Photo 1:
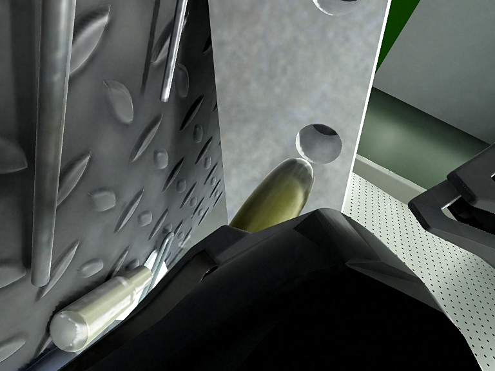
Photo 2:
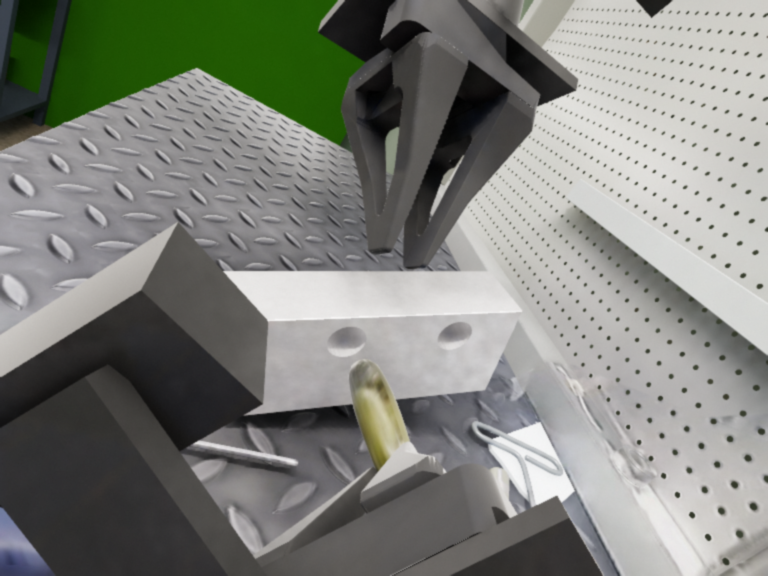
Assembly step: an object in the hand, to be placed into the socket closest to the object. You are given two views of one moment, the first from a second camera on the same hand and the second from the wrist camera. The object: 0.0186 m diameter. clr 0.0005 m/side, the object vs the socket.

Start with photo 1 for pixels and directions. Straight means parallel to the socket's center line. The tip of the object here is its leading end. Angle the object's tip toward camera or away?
away

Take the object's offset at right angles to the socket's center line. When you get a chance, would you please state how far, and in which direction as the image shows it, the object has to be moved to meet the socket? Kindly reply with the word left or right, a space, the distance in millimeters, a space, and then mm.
right 2.4 mm

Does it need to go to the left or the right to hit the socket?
right

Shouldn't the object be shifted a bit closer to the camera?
Yes

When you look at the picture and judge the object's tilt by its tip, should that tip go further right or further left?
The tip should go further left.

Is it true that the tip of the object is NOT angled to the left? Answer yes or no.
yes
